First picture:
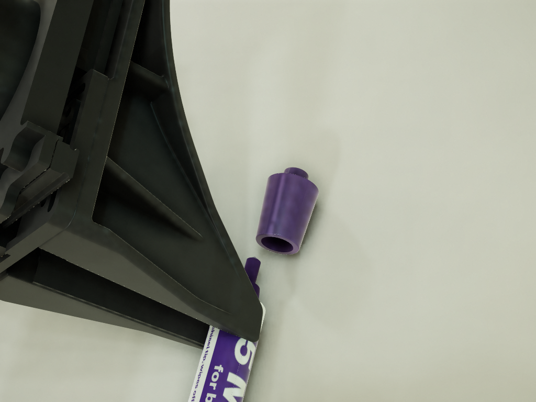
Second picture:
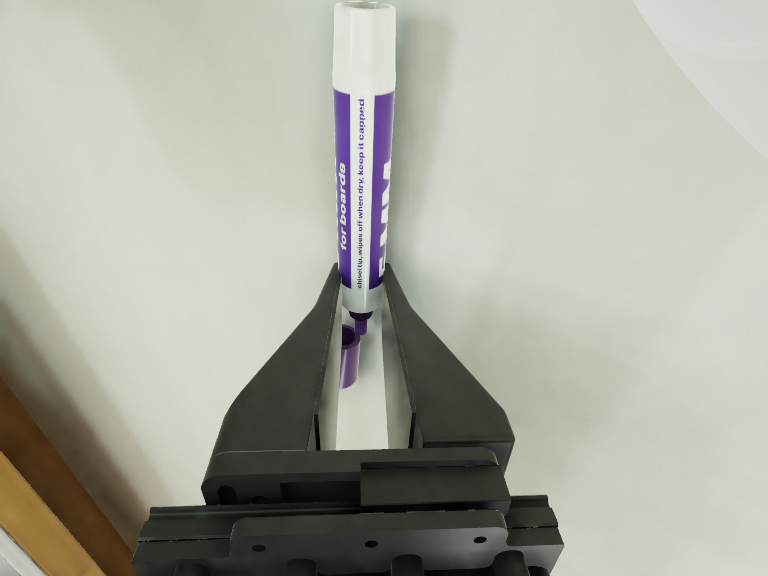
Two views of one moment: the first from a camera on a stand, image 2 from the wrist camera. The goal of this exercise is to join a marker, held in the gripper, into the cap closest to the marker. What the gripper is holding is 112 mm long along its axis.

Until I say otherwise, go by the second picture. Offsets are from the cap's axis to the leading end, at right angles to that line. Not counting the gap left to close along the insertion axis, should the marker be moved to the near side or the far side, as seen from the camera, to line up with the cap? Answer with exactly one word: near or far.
far

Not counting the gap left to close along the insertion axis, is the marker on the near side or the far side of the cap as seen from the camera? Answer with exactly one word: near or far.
near

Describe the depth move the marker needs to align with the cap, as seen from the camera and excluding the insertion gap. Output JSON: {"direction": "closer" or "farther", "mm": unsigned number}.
{"direction": "farther", "mm": 2.3}

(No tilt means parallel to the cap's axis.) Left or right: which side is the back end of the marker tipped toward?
Left

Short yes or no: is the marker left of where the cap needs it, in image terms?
No

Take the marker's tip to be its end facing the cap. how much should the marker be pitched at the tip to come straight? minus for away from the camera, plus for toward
+4°

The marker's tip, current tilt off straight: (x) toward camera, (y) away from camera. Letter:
y
